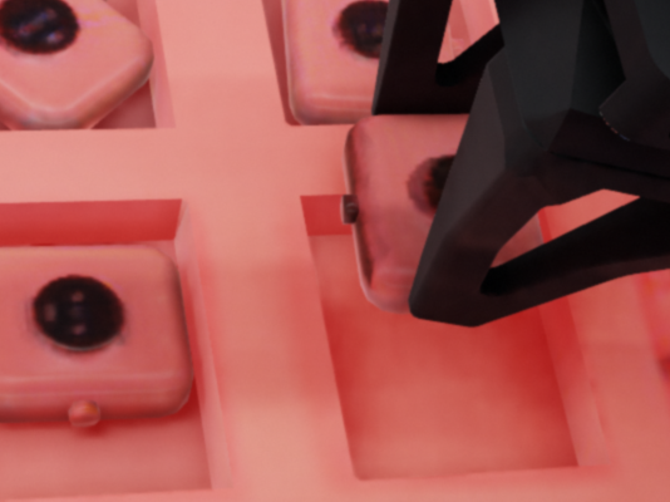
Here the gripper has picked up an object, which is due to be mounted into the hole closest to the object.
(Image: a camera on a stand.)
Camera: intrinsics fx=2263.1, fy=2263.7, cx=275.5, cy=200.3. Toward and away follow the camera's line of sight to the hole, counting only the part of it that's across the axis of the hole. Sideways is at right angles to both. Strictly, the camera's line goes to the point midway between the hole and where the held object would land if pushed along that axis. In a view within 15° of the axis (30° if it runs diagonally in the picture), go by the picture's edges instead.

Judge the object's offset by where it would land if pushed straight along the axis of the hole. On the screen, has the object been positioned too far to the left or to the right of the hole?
It has been positioned too far to the left.
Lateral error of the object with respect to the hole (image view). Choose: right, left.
Left
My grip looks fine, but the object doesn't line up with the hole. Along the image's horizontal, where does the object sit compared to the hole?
To the left of it.
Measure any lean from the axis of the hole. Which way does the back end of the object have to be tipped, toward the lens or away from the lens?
Away from the lens
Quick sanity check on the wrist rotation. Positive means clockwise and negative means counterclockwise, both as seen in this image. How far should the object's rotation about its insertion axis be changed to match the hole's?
-2.6°
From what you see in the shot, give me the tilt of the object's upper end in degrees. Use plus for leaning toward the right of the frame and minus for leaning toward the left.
-2.7°
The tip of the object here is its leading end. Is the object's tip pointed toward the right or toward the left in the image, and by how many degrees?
Toward the right, 2.7°
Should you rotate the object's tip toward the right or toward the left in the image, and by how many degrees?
Toward the left, 2.7°
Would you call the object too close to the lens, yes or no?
No
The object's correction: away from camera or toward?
Toward the camera.
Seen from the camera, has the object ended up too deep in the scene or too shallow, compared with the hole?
Too deep
